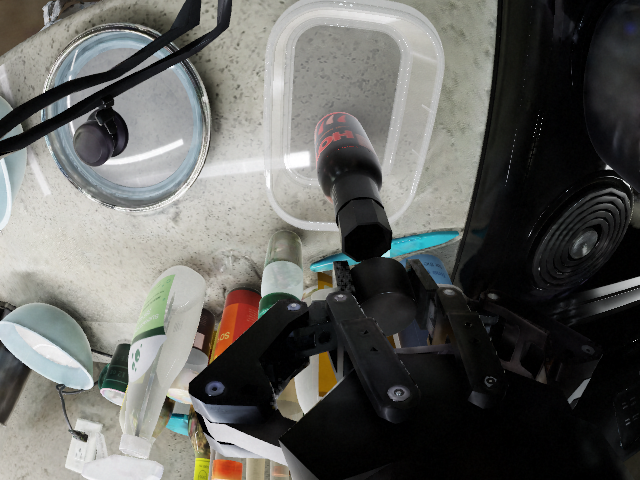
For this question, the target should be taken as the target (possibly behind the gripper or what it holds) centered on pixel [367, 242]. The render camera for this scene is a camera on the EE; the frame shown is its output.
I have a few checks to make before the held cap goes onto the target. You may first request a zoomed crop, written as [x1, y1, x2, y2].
[270, 190, 450, 370]
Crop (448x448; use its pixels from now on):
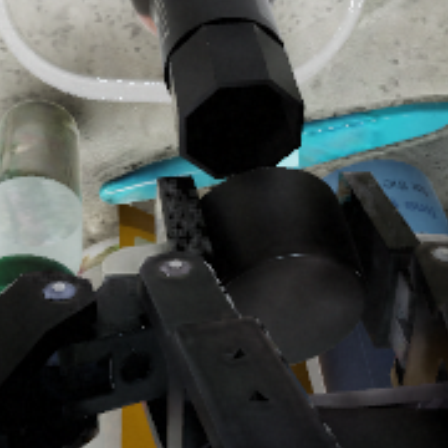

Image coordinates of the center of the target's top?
x=241, y=131

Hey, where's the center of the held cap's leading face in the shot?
x=263, y=229

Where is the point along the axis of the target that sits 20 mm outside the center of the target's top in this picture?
x=257, y=197

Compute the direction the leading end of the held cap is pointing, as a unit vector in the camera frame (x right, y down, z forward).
[-0.03, -0.55, 0.83]

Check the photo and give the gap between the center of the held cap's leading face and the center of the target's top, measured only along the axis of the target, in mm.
14.7

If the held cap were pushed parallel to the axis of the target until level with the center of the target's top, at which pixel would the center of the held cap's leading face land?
x=252, y=182

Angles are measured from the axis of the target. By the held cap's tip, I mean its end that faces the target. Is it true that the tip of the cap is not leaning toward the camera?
Yes

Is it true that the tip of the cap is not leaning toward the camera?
Yes

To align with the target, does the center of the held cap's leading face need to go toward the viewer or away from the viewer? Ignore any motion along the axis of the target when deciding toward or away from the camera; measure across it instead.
toward
